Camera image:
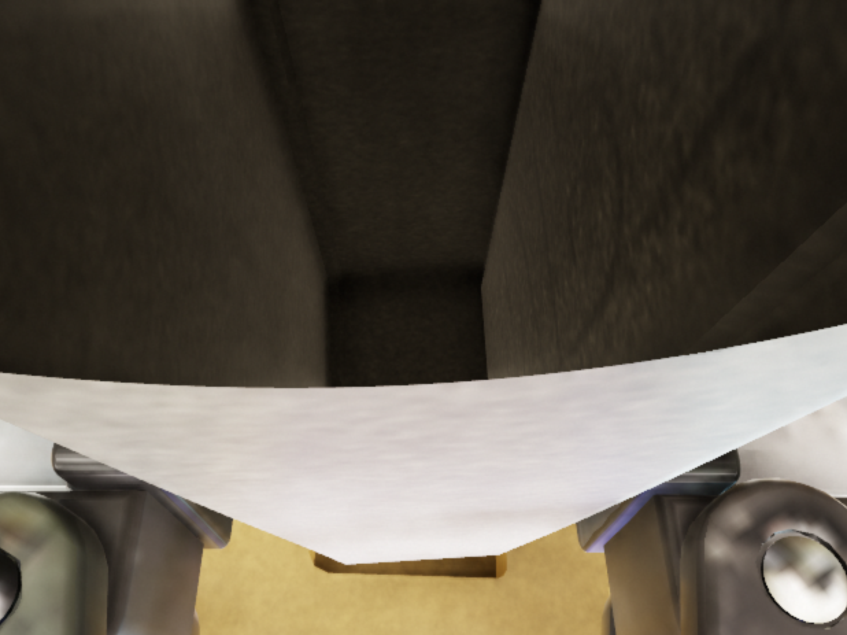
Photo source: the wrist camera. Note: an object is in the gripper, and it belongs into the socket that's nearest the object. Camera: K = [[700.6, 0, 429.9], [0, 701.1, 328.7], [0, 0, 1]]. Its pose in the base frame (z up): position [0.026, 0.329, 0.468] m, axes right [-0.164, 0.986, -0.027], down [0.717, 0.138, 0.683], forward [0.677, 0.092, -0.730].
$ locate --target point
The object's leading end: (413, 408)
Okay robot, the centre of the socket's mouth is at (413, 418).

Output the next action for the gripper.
Swing the object's tail end 2 degrees right and 9 degrees farther from the camera, pivoting on its leading end. Turn it 5 degrees clockwise, as seen from its tail end. Then guide it straight in.
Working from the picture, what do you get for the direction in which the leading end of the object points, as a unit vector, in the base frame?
[0.89, 0.12, -0.44]
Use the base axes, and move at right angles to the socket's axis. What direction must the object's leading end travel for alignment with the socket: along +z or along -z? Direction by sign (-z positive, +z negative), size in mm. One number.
+0.4
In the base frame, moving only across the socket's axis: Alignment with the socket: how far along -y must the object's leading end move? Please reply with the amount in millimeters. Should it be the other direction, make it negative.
-0.3
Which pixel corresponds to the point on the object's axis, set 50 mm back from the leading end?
(407, 293)
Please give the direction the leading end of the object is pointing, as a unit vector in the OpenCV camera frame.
[-0.01, 0.36, 0.93]
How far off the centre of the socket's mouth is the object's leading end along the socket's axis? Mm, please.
5.4 mm
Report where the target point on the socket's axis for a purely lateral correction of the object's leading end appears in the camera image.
(415, 406)
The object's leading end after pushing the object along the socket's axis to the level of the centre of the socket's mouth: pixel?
(411, 420)
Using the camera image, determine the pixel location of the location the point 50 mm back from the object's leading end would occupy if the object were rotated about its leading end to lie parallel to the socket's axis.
(434, 231)
